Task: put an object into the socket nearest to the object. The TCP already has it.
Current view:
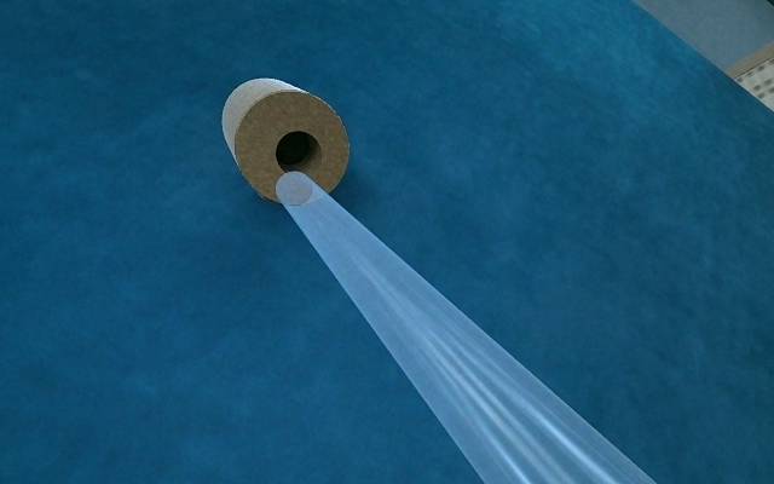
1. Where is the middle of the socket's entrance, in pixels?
(300,155)

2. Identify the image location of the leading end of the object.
(295,189)

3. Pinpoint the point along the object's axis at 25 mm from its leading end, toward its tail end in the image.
(328,226)

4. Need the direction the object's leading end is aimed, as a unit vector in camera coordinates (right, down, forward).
[-0.57, -0.49, 0.66]

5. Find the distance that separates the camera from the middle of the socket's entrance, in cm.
8.5 cm

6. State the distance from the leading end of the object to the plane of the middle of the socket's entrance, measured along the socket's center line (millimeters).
9.0 mm

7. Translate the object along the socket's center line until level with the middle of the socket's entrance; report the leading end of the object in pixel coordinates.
(286,178)

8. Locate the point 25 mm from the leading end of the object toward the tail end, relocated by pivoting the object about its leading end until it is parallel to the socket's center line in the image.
(329,233)

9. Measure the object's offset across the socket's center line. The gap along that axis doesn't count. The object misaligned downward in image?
Yes

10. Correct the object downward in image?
No

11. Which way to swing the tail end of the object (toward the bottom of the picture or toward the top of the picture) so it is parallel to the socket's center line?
Down

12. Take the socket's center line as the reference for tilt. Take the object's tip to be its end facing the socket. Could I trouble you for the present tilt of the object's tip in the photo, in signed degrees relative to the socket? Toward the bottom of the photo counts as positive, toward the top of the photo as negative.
+4.1°

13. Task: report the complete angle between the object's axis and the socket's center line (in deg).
4.2°
